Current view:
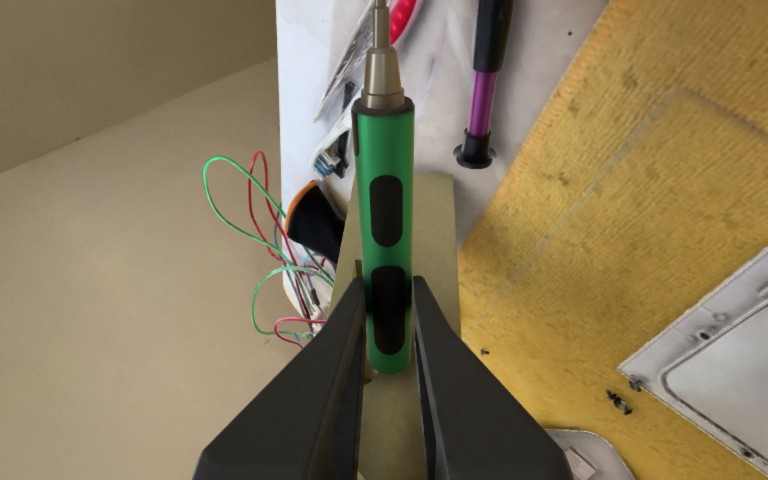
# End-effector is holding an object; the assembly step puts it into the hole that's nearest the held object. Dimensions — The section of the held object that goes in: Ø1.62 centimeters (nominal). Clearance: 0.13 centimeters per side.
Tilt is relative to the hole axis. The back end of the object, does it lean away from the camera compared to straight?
Yes
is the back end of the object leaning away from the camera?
yes
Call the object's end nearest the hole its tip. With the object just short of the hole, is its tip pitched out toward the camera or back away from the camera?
Out toward the camera
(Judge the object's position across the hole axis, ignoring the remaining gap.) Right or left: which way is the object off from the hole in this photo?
It's off to the right.
